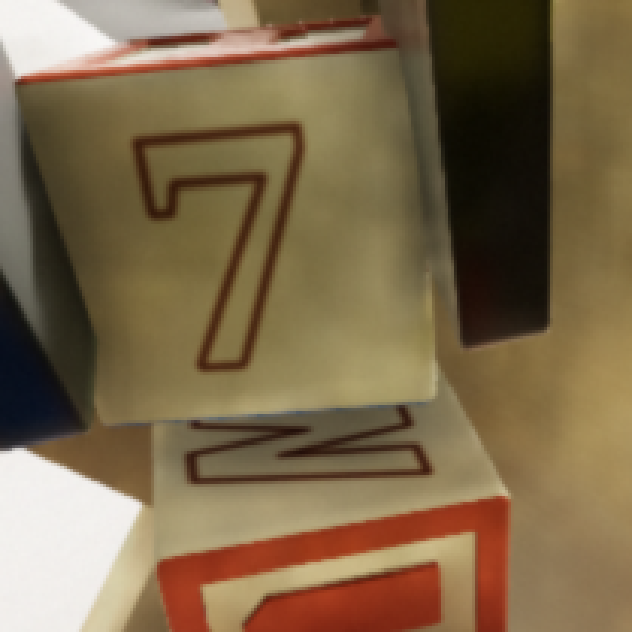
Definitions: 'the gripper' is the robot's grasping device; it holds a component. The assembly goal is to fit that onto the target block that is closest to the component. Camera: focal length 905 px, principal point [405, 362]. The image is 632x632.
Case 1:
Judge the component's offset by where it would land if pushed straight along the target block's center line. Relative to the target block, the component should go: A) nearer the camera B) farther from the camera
A

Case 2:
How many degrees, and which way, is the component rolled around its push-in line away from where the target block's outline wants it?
14.0° clockwise.

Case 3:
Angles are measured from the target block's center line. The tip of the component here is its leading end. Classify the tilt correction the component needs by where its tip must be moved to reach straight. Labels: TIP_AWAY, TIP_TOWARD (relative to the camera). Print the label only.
TIP_AWAY

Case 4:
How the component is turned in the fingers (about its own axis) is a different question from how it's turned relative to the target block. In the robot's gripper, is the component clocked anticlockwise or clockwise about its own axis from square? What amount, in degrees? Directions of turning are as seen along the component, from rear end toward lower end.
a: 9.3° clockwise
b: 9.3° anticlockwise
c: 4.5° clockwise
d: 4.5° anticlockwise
a

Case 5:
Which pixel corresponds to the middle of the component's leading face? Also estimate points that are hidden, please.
[288, 350]

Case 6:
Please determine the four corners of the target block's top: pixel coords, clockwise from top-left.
[149, 371], [424, 329], [515, 495], [149, 565]

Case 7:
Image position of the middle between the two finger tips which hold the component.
[268, 314]

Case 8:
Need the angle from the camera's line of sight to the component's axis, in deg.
67.1

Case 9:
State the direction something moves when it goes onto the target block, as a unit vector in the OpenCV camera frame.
[0.04, 0.86, 0.51]

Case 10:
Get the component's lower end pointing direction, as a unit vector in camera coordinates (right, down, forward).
[0.09, 0.90, 0.42]

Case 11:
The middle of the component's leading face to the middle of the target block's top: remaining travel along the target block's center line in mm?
3.0 mm

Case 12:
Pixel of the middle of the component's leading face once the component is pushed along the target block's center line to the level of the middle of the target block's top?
[291, 375]
